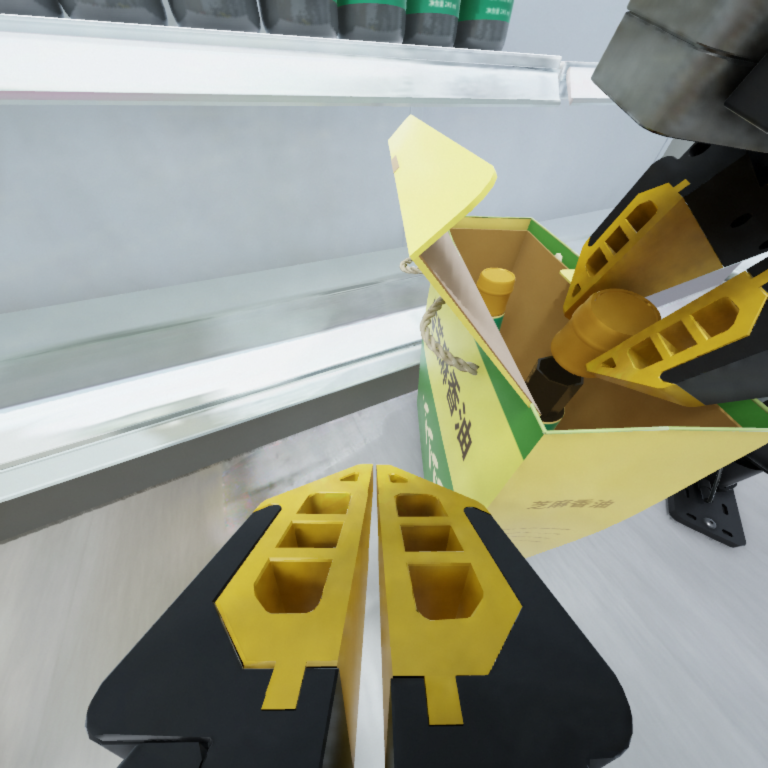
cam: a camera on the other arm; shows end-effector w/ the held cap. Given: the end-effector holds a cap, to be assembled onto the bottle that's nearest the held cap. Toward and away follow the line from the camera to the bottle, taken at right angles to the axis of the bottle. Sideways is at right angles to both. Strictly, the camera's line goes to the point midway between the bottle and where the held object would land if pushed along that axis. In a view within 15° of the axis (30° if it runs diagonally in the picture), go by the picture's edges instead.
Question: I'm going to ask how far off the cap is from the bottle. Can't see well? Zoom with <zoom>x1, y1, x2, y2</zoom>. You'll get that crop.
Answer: <zoom>500, 260, 650, 410</zoom>
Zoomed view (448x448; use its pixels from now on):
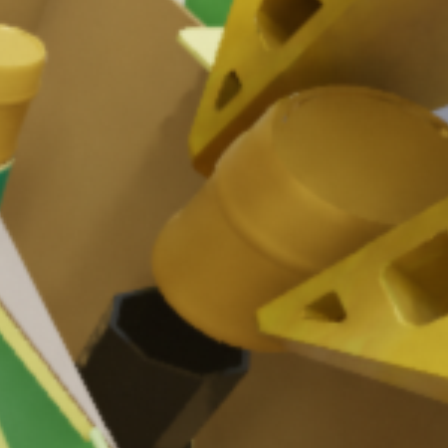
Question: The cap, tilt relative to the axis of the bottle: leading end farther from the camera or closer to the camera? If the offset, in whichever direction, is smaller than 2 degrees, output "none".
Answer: Farther
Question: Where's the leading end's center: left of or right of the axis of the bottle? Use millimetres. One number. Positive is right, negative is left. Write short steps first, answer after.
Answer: Leading end at [243, 277], bottle at [180, 330]
Gap along the axis ≈ 14.7 mm
Pushed straight on, it lands at [204, 331]
Its miss has a component of 20.5 px right
Scale that way ≈ 5.52 px/mm
Offset = 20.5 / 5.52 = 3.7 mm
Answer: 3.7
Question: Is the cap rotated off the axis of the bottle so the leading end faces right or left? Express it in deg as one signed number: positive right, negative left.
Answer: -8
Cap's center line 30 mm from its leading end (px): [356, 169]
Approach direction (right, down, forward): [-0.01, 0.68, 0.73]
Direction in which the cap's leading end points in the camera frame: [0.04, 0.48, 0.88]
